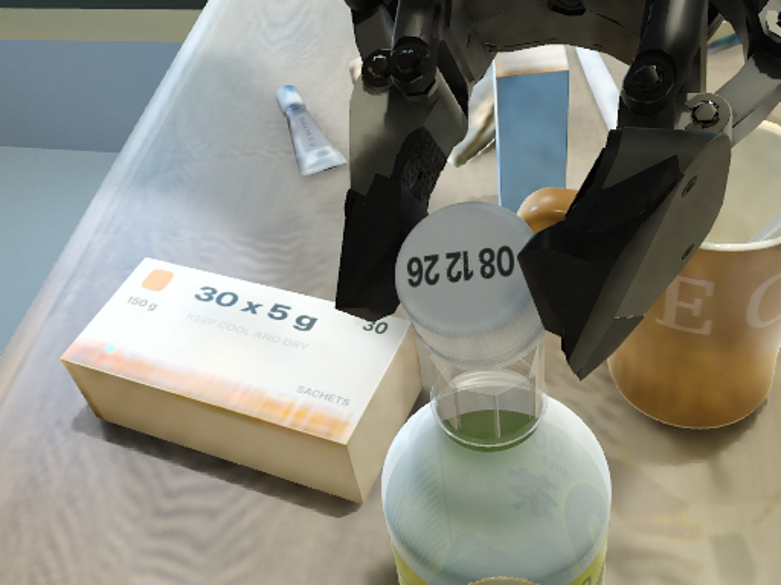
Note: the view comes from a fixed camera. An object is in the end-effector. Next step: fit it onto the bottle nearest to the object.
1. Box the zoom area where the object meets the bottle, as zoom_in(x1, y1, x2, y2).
zoom_in(360, 180, 630, 450)
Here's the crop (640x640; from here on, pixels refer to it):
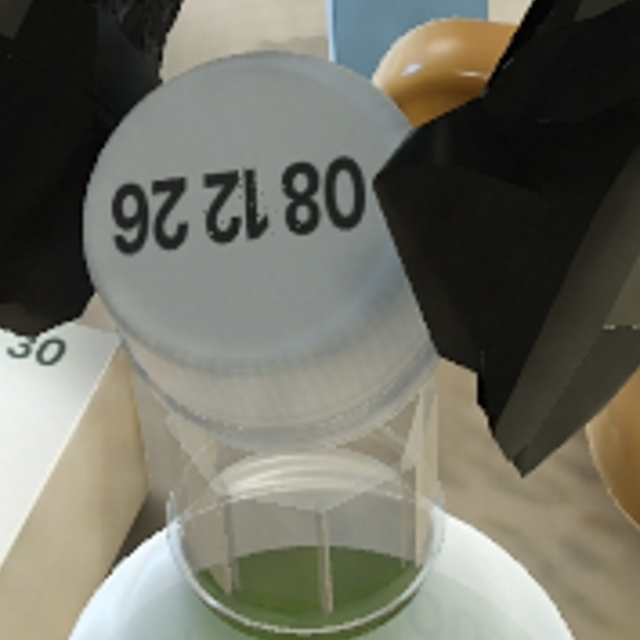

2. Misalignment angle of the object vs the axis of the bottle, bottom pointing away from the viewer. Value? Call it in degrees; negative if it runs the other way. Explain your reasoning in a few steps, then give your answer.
If it were straight, the object would be seen about 44° from end-on
It's seen about 23° from end-on
Its top leans 44 - 23 = 21° toward the viewer, so its bottom points away from the viewer
Final answer: 21

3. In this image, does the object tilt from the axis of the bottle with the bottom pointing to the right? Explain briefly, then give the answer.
Bottom at [290, 292]
20 mm back along its center line: [252, 209]
If it were straight, that would be at [279, 133]
The difference has a component of 31.9 px to the left
At about 11.7 px/mm, that's 31.9 / 11.7 = 2.7 mm
Its top leans asin(2.7 / 20) = 8° that way, so its bottom points to the right
Final answer: Yes

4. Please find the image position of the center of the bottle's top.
[300, 404]

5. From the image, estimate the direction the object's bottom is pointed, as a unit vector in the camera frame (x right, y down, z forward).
[0.25, 0.36, 0.90]

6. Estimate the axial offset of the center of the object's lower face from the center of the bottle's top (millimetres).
15.4 mm

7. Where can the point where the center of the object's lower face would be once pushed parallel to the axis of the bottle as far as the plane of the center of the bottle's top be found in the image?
[297, 399]

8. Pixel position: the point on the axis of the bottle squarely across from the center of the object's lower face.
[293, 296]

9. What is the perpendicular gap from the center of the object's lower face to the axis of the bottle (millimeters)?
0.7 mm
